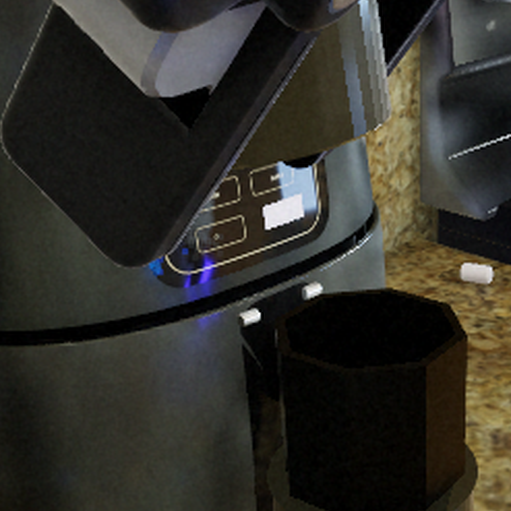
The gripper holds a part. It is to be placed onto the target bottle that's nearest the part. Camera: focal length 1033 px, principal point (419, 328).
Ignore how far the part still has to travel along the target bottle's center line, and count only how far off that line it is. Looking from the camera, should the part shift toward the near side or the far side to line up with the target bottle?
Far side
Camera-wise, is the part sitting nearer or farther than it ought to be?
nearer
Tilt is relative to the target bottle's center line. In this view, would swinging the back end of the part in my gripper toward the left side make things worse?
Yes
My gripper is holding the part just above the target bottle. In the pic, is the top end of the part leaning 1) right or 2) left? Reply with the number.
2
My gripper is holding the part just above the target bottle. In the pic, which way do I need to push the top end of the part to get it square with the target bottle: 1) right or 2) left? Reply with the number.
1
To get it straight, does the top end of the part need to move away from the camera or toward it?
Toward
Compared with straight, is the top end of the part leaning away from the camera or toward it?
Away
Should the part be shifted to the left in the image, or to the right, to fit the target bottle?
It should be shifted to the right.
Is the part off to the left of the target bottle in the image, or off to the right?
It's off to the left.
